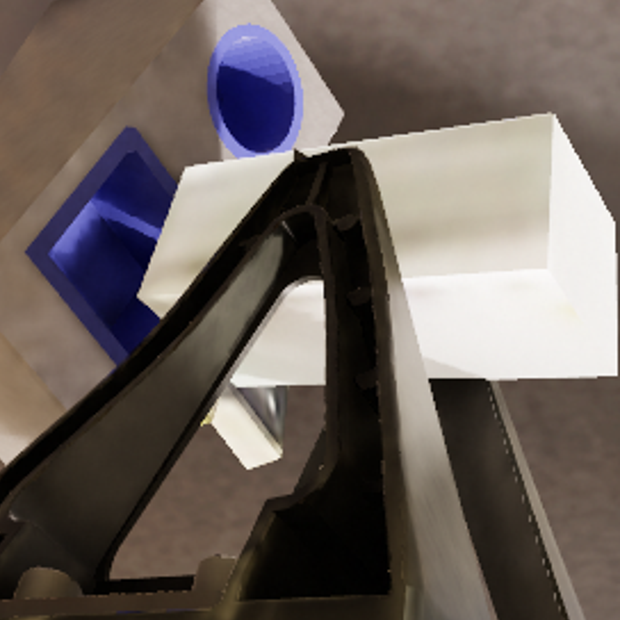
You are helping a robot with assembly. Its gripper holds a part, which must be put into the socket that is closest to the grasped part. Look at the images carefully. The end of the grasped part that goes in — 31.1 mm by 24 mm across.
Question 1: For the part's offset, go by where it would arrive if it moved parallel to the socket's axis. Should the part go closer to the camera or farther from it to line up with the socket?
Closer
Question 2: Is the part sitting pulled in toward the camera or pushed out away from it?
Pushed out away from the camera, 4.7 mm.
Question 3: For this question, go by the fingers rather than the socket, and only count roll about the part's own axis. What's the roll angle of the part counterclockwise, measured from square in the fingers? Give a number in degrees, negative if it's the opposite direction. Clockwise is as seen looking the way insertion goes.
6.0
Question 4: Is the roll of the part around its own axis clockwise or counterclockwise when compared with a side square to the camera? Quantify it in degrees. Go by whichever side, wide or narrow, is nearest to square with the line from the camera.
30.4 degrees clockwise
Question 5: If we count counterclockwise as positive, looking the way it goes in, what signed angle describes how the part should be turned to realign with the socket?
-12.9°
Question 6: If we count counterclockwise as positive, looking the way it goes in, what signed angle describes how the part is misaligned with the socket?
12.9°
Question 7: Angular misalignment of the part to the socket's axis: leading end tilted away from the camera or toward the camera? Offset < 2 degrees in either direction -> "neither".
toward
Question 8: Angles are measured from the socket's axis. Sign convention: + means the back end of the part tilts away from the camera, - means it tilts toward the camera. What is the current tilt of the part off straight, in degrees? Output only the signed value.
+8.8
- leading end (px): (212, 273)
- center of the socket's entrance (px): (143, 262)
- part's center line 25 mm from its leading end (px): (337, 266)
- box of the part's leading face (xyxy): [137, 162, 272, 386]
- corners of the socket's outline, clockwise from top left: (132, 145), (224, 269), (154, 387), (48, 254)
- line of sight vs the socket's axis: 40.7 degrees
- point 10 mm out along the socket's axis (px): (182, 259)
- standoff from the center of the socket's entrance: 12.3 mm
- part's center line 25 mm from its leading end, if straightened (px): (324, 266)
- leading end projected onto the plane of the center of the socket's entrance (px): (163, 276)
